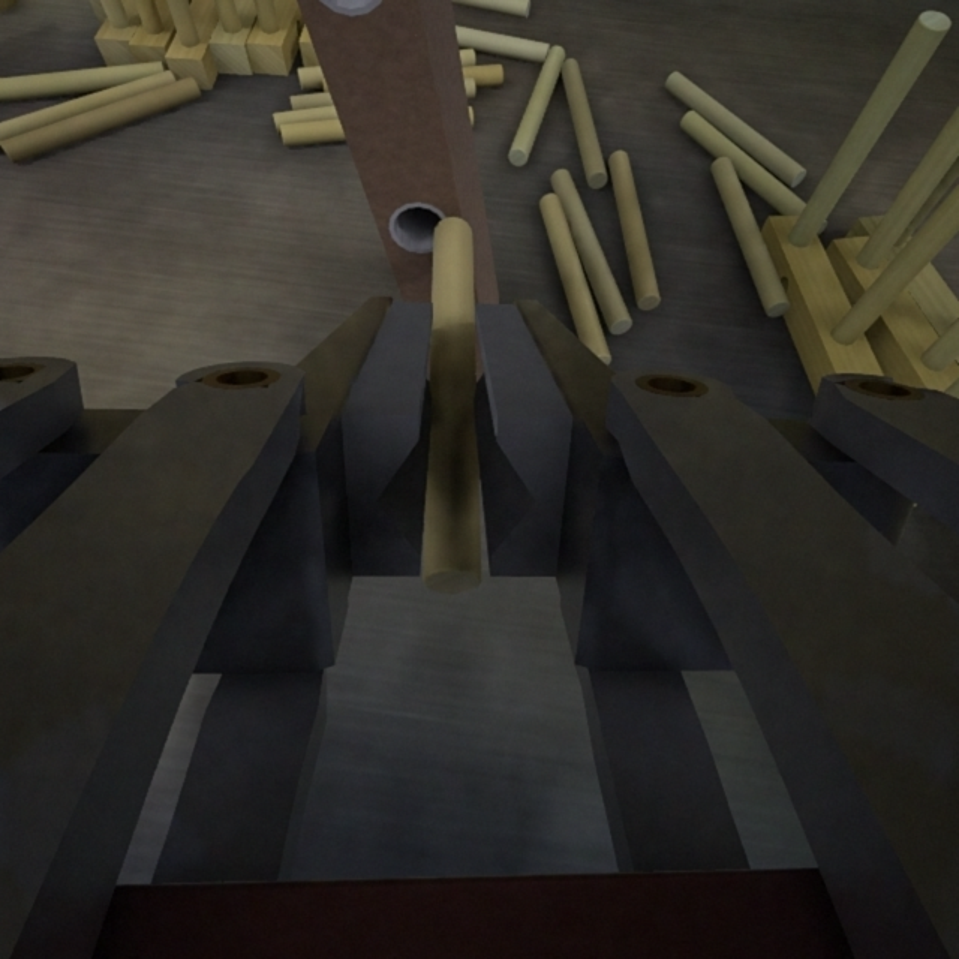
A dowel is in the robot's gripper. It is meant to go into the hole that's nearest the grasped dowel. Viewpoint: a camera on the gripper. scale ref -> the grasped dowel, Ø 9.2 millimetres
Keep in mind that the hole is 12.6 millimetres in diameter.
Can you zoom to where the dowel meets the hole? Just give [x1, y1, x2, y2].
[350, 200, 540, 390]
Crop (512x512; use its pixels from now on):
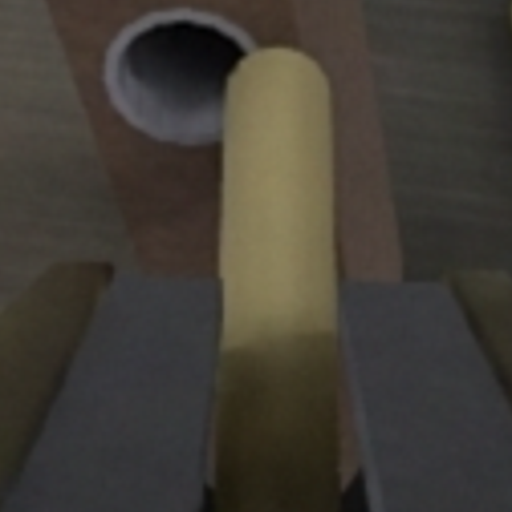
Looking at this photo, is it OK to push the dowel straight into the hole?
Not yet. Swing the dowel's rear end 7° further from the camera, pivoting on its leading end. Move the dowel 8 mm to the left. Then slide it straight in.
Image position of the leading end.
(278, 92)
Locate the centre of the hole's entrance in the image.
(187, 79)
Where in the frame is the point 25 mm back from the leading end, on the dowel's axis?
(277, 273)
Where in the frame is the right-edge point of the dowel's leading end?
(330, 95)
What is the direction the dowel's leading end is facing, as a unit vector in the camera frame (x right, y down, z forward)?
[-0.02, -0.82, 0.57]
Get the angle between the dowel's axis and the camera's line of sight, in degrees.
34
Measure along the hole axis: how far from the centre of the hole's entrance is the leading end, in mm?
2 mm
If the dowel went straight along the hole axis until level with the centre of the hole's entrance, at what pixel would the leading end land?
(278, 76)
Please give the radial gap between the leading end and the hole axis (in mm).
8
